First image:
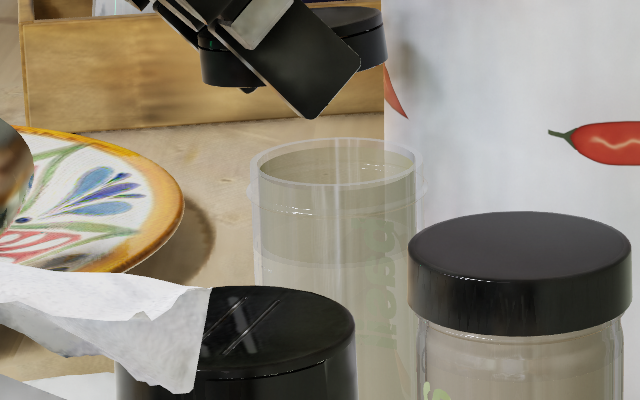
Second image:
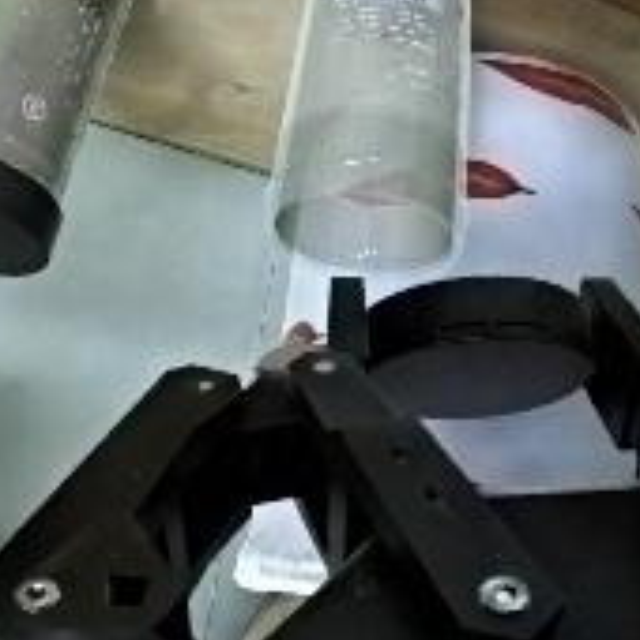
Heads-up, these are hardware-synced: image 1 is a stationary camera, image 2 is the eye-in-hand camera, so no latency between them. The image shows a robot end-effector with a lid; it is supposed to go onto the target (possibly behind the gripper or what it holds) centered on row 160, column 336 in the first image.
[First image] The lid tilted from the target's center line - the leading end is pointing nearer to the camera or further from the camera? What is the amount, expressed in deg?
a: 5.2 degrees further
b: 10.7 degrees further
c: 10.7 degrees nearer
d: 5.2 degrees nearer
d
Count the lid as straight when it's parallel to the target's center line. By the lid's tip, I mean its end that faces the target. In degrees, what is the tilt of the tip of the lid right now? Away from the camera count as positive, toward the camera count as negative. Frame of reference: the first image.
-5.2°
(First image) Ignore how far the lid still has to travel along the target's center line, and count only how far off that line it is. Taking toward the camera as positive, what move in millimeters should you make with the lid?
23.6 mm
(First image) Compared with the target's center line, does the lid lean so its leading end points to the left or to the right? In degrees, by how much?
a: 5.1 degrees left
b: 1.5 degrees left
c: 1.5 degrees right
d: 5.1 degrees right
d
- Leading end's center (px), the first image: (295, 69)
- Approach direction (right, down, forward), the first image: [0.03, 0.95, 0.30]
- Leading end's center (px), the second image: (471, 329)
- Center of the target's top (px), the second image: (362, 241)
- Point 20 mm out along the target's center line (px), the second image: (353, 322)
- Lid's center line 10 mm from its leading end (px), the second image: (474, 372)
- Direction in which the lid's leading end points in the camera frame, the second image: [0.01, -0.85, 0.52]
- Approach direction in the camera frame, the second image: [0.13, -0.87, 0.47]
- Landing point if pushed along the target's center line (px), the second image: (475, 248)
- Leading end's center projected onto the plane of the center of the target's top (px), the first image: (297, 138)
